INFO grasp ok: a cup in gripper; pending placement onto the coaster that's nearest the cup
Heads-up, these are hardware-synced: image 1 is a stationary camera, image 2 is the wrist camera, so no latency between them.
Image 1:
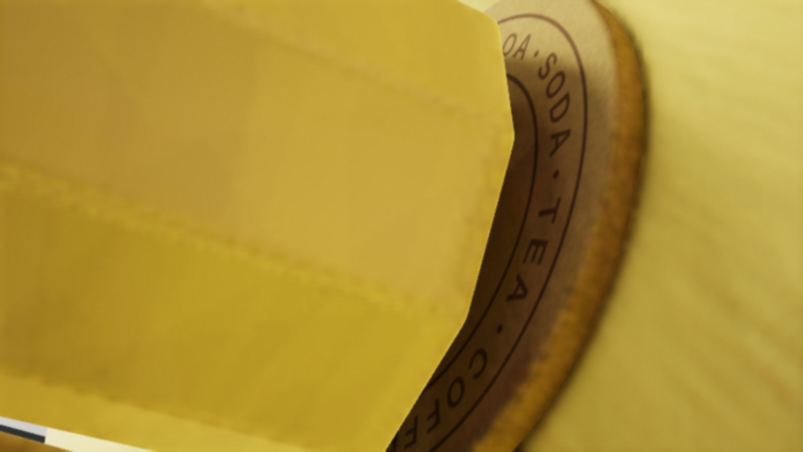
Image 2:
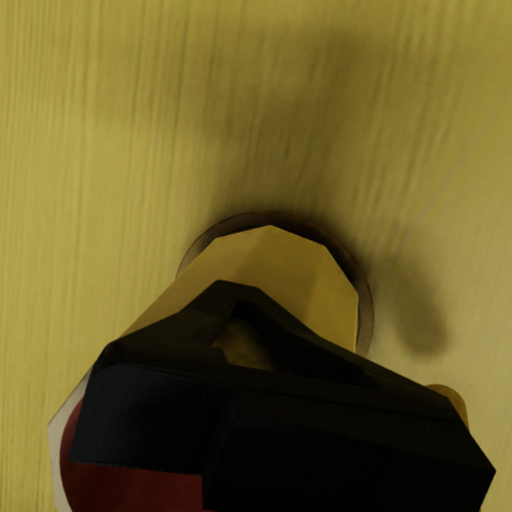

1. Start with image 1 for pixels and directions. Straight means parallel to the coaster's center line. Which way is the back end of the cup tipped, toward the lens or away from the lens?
Away from the lens
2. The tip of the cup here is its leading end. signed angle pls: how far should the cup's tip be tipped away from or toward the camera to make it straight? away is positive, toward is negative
+2°
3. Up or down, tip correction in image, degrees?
Down 4°
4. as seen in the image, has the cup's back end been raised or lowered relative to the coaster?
it's been lowered.
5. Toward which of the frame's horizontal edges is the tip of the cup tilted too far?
Toward the top edge
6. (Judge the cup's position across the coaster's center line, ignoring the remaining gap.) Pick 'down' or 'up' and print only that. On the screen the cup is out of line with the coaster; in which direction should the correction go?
up
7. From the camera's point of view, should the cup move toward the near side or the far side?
Toward the far side.
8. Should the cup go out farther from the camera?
Yes
